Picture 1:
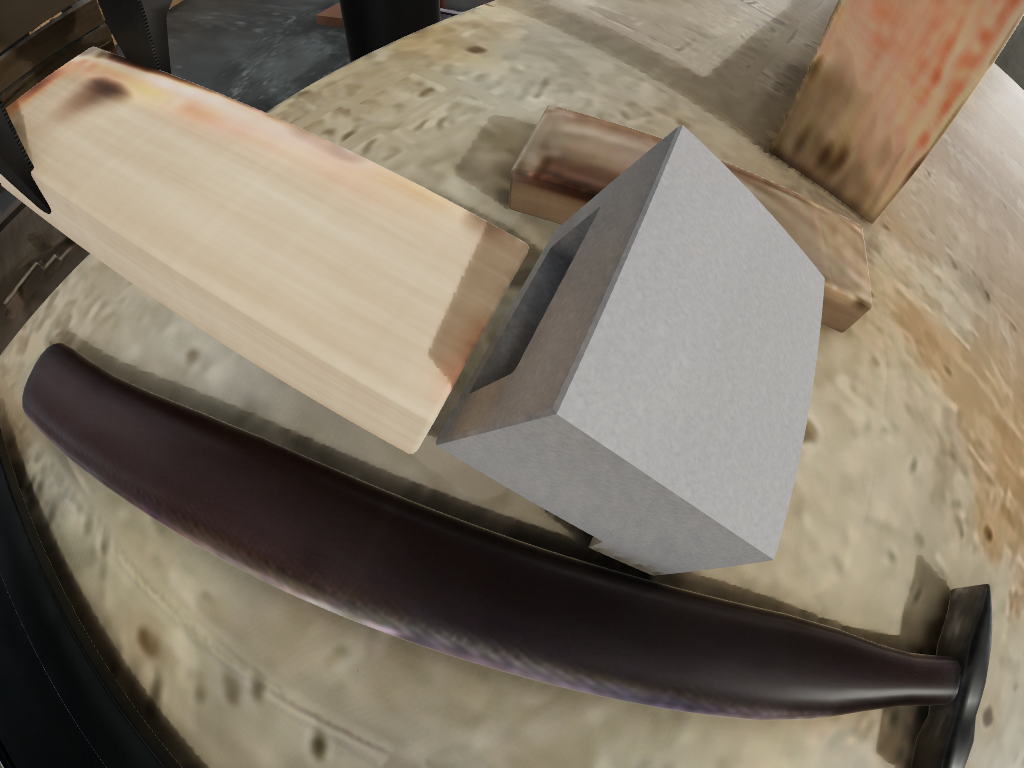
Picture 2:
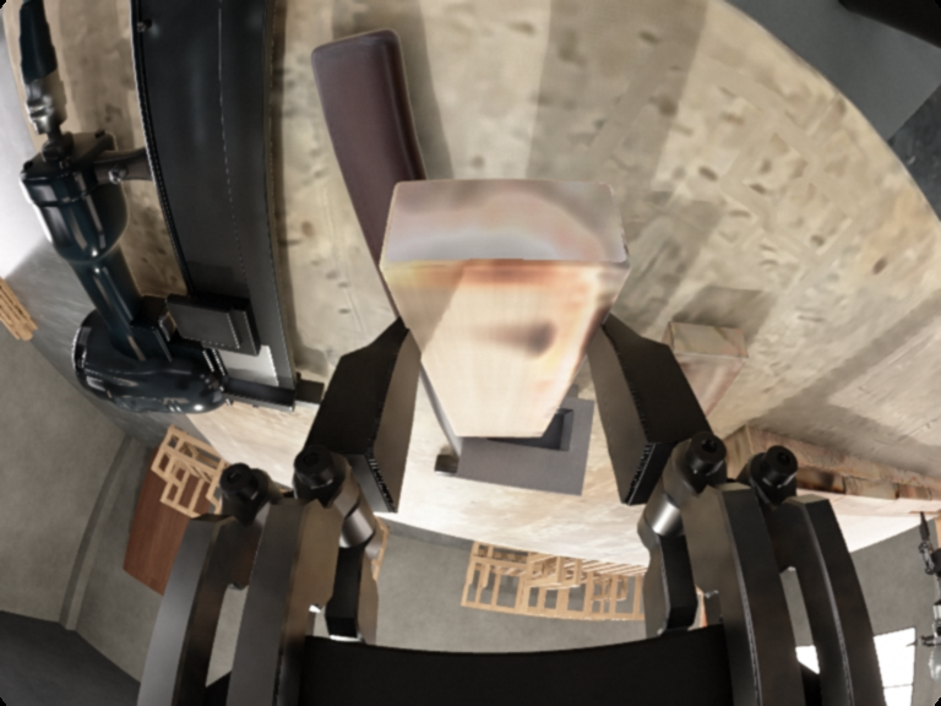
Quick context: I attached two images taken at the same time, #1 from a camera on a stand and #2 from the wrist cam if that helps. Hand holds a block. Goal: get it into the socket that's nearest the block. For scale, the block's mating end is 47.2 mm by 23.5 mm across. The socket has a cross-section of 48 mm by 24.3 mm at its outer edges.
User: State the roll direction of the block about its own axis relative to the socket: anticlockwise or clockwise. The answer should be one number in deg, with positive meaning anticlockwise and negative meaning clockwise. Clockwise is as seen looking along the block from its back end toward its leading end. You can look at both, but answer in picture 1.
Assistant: 9
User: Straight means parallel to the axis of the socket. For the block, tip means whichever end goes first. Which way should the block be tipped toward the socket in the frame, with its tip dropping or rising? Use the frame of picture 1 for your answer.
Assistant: dropping
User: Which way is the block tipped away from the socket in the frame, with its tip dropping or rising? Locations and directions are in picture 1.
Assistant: rising
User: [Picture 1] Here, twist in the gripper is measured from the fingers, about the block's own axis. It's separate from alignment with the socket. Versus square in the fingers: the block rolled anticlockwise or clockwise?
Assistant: Clockwise
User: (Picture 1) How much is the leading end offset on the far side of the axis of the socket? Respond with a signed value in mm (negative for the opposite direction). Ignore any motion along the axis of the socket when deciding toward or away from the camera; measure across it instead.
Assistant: -7.2
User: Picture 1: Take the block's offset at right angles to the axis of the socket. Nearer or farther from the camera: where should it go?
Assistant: farther
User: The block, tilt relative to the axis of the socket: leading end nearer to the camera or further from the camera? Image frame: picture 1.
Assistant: Nearer
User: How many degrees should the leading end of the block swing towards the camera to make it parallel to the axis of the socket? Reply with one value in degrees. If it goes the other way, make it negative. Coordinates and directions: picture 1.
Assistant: -8
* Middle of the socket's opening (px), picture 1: x=536, y=297
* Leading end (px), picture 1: x=473, y=348
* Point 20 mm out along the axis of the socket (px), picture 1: x=463, y=245
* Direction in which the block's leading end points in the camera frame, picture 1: [0.87, 0.48, 0.12]
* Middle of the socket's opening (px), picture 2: x=530, y=424
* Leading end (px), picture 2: x=498, y=416
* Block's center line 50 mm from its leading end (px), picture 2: x=500, y=388
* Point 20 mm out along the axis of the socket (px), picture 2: x=533, y=423
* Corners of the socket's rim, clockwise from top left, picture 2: x=491, y=397, x=574, y=409, x=568, y=452, x=485, y=439
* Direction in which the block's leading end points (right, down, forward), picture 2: [0.06, 0.39, 0.92]
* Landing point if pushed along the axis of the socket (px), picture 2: x=498, y=416
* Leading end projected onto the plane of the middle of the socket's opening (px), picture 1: x=497, y=364
